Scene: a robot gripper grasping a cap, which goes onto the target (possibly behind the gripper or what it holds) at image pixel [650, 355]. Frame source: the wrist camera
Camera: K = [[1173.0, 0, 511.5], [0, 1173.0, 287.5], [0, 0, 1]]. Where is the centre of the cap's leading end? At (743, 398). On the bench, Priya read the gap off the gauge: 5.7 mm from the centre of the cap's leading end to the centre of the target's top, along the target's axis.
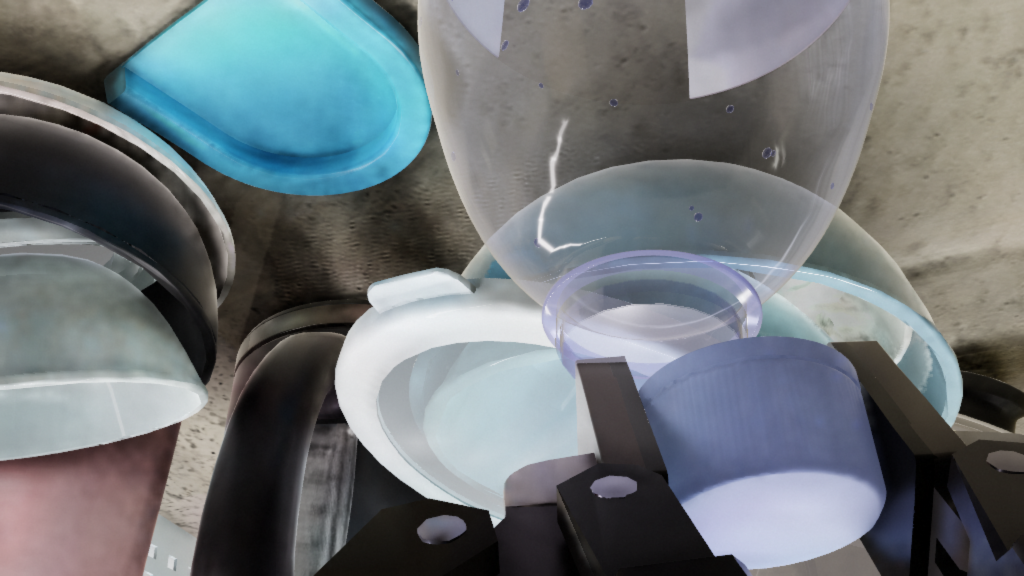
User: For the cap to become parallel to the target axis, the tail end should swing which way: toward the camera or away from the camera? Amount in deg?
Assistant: 0°
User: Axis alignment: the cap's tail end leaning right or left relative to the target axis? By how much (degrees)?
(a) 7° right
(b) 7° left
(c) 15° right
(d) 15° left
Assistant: a
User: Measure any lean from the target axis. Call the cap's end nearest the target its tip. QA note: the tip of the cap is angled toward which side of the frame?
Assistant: Left
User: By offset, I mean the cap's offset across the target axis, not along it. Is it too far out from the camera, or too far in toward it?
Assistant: Too far out from the camera, 2.4 mm.
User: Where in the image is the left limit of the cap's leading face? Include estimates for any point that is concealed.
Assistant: (631, 412)
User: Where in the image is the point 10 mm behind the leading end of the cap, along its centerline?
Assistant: (757, 464)
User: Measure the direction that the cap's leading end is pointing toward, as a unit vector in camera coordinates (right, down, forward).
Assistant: [-0.06, -0.80, 0.60]
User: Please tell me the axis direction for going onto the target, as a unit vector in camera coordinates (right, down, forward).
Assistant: [0.06, -0.81, 0.58]
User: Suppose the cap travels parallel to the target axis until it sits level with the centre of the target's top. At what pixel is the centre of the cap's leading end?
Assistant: (741, 362)
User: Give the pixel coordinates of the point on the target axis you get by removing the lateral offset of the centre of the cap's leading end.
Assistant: (651, 391)
